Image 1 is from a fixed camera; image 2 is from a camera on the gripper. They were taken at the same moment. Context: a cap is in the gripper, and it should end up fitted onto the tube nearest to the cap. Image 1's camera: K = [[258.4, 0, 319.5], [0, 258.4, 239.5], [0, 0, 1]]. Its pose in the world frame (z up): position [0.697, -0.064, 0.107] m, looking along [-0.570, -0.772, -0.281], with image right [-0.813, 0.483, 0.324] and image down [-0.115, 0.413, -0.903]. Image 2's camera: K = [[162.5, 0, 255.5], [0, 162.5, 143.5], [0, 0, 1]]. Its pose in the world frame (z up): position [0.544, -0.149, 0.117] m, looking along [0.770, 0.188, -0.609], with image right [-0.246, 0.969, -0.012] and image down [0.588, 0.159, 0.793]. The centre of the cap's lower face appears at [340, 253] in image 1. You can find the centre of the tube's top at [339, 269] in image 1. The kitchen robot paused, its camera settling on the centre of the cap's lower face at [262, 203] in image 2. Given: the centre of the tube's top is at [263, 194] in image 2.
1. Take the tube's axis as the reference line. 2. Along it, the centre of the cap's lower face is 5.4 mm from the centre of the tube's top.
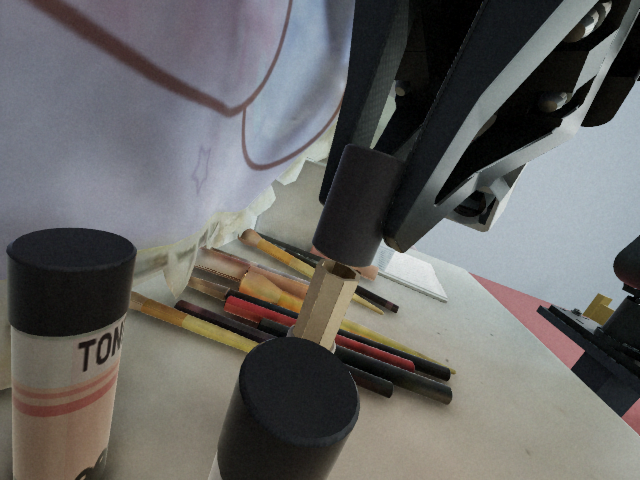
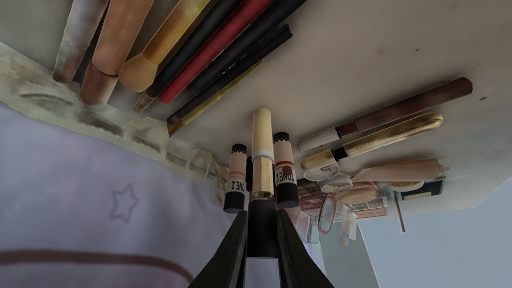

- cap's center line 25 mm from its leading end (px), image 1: [373, 170]
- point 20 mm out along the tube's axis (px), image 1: [364, 207]
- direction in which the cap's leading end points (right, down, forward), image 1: [-0.33, 0.91, 0.27]
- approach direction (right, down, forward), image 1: [-0.32, 0.90, 0.28]
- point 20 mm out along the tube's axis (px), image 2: [263, 228]
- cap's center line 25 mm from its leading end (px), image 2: [262, 249]
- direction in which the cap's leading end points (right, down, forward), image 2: [0.02, -0.79, 0.62]
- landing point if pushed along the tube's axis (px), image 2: [262, 195]
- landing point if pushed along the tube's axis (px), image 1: [334, 269]
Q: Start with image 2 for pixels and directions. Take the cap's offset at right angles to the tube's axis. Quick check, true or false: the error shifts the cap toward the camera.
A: False
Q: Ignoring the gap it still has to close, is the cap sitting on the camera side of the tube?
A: No
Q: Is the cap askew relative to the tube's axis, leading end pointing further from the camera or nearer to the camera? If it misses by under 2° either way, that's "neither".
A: neither
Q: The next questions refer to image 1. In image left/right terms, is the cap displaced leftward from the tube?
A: Yes
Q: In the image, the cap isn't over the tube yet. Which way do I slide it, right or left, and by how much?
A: Right, 1.4 mm
